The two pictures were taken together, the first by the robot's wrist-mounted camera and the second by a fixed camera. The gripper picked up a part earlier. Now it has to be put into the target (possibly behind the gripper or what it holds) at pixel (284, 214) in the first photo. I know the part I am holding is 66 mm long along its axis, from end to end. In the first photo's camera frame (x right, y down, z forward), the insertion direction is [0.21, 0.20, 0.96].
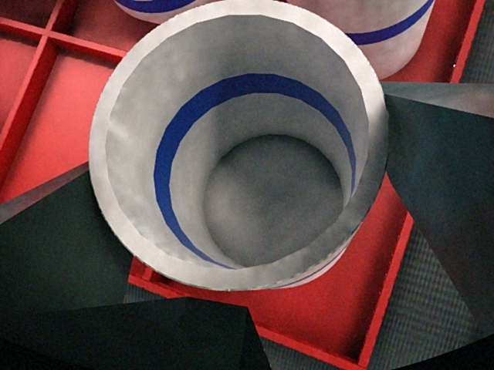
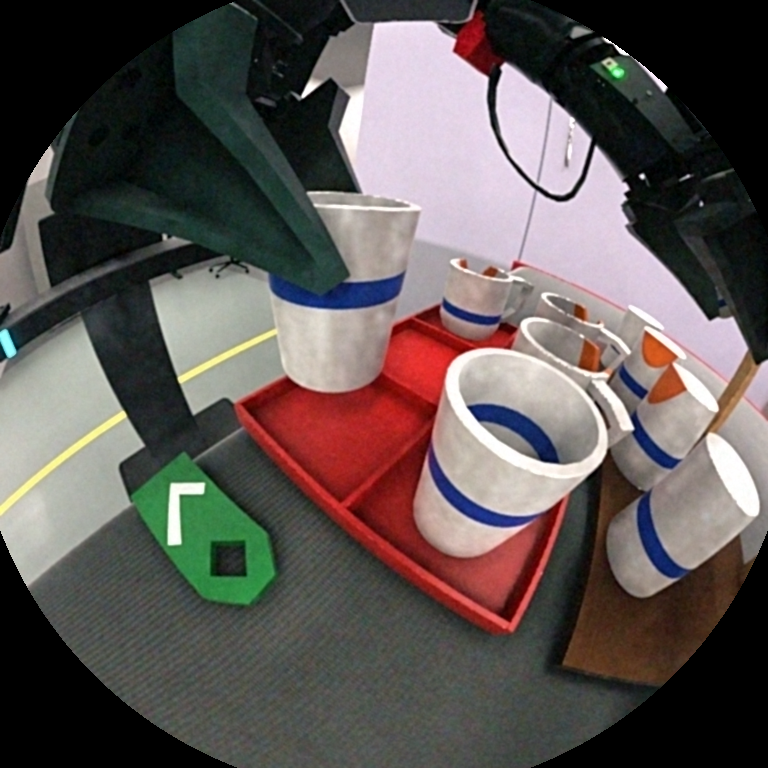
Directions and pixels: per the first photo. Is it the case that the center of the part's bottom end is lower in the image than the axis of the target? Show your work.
Leading end at (276, 209), target at (284, 214)
Gap along the axis ≈ 30.2 mm
Pushed straight in, it lands at (291, 223)
Its miss has a component of 9.8 px down in the image
Scale that way ≈ 2.93 px/mm
Offset = 9.8 / 2.93 = 3.3 mm
=> yes
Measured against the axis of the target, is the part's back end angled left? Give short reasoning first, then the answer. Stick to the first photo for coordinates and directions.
Leading end at (276, 209)
50 mm back along its center line: (247, 160)
If it were straight, that would be at (235, 170)
The difference has a component of 11.9 px right
At about 4.96 px/mm, that's 11.9 / 4.96 = 2.4 mm
Its back end leans asin(2.4 / 50) = 3° that way, so its leading end points left
=> no
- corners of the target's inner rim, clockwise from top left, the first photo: (222, 84), (430, 142), (357, 365), (148, 281)
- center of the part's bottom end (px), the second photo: (332, 357)
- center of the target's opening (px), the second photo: (340, 407)
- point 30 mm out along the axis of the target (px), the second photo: (342, 357)
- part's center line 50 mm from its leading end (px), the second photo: (338, 242)
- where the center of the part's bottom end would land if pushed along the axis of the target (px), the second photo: (333, 407)
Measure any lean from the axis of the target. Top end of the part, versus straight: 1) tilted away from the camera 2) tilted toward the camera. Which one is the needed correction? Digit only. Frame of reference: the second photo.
1
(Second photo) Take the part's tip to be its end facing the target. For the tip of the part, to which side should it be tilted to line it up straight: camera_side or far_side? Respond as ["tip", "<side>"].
["tip", "camera_side"]
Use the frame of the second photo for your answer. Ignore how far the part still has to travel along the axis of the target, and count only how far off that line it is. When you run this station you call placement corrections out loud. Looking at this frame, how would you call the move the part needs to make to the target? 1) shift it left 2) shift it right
2
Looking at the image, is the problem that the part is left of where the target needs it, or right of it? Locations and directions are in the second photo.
It's left of it.
